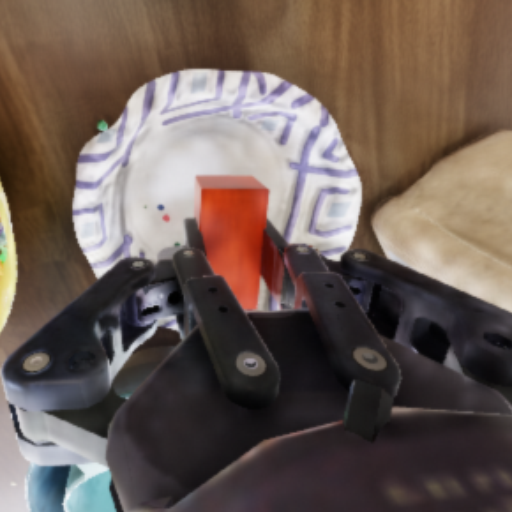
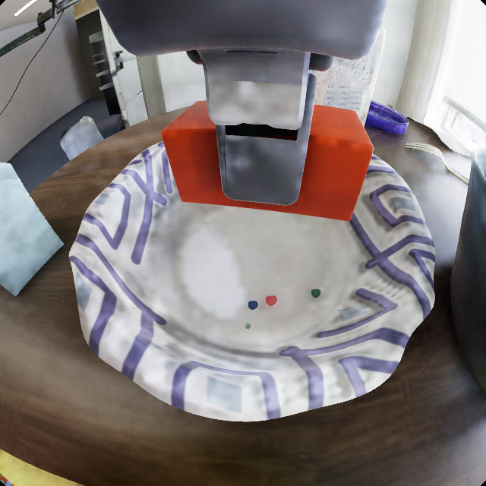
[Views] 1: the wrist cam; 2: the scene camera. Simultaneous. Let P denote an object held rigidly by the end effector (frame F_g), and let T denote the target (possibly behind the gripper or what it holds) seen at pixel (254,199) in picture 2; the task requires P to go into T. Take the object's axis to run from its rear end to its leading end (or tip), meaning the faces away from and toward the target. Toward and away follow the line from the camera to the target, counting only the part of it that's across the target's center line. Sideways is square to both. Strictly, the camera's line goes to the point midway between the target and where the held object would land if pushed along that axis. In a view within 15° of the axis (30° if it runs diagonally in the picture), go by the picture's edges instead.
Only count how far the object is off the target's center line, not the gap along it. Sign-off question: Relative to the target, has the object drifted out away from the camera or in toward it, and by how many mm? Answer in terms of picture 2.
Out away from the camera, 2 mm
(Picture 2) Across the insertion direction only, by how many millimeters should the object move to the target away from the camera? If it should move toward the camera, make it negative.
-2 mm
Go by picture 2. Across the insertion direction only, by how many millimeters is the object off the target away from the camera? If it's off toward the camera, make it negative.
+2 mm
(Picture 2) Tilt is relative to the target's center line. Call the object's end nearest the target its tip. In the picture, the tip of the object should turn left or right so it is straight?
left
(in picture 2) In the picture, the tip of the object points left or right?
right
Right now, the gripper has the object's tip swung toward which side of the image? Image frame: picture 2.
Right
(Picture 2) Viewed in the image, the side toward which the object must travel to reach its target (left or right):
Left
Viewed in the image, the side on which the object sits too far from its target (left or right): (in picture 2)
Right
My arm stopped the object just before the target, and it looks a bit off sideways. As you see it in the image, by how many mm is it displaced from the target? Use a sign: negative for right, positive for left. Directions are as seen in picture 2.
-5 mm
